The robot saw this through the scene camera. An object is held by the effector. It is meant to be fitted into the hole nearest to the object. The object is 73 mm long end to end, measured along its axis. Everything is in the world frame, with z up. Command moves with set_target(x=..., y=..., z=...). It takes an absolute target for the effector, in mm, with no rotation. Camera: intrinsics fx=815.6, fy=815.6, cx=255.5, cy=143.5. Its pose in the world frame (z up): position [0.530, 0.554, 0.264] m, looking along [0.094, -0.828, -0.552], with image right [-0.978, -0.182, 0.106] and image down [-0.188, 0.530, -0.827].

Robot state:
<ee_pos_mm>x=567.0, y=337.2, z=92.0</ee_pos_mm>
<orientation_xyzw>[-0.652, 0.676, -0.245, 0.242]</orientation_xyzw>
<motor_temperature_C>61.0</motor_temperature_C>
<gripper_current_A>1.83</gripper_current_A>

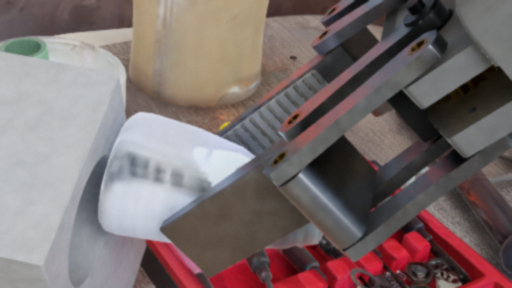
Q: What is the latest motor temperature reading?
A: 61.0 C
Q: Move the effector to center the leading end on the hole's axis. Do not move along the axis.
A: set_target(x=567.0, y=358.2, z=85.8)
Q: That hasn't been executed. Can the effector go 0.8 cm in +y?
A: set_target(x=567.0, y=345.2, z=92.0)
